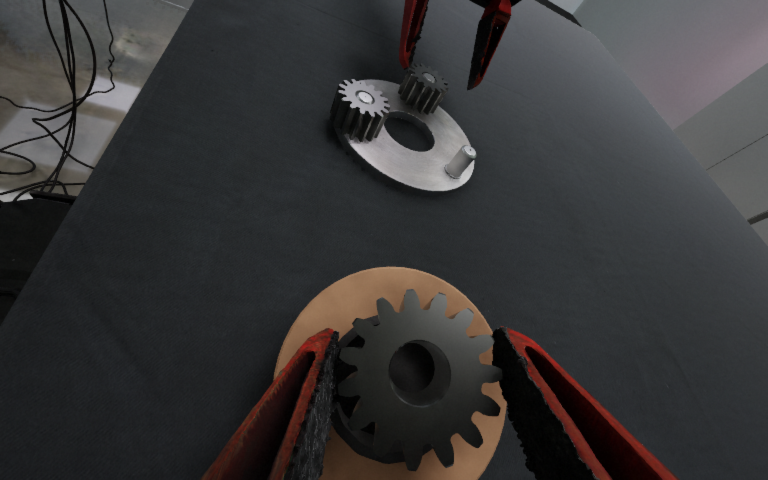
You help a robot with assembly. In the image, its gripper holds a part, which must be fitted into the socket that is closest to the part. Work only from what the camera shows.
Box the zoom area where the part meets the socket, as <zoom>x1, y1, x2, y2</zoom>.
<zoom>220, 160, 540, 480</zoom>
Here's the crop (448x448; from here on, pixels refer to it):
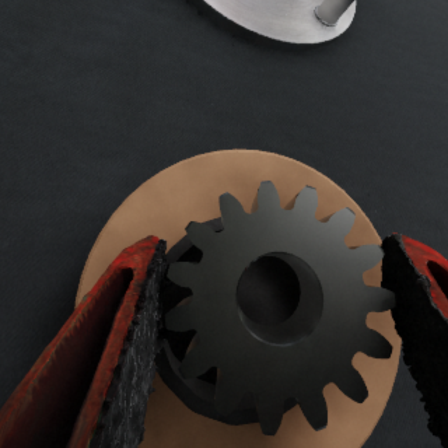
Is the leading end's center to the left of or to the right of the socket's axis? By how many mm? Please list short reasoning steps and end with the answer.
Leading end at (267, 289), socket at (244, 312)
Gap along the axis ≈ 11.8 mm
Pushed straight in, it lands at (258, 284)
Its miss has a component of 14.1 px to the right
Scale that way ≈ 3.85 px/mm
Offset = 14.1 / 3.85 = 3.7 mm
=> 3.7 mm right
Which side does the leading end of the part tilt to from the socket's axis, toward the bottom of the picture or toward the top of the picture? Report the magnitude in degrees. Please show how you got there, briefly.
Leading end at (267, 289)
20 mm back along its center line: (276, 295)
If it were straight, that would be at (289, 302)
The difference has a component of 7.3 px toward the top of the picture
At about 5.66 px/mm, that's 7.3 / 5.66 = 1.3 mm
Its back end leans asin(1.3 / 20) = 4° that way, so its leading end points toward the bottom of the picture
=> 4° down
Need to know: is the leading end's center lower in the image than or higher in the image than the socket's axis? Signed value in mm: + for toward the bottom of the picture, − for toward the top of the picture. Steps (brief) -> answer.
Leading end at (267, 289), socket at (244, 312)
Gap along the axis ≈ 11.8 mm
Pushed straight in, it lands at (258, 284)
Its miss has a component of 28.5 px toward the top of the picture
Scale that way ≈ 4.2 px/mm
Offset = 28.5 / 4.2 = 6.8 mm
=> -6.8
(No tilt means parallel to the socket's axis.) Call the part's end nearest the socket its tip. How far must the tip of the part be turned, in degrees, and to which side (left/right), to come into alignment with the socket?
7 degrees, left
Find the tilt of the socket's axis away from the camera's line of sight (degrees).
13
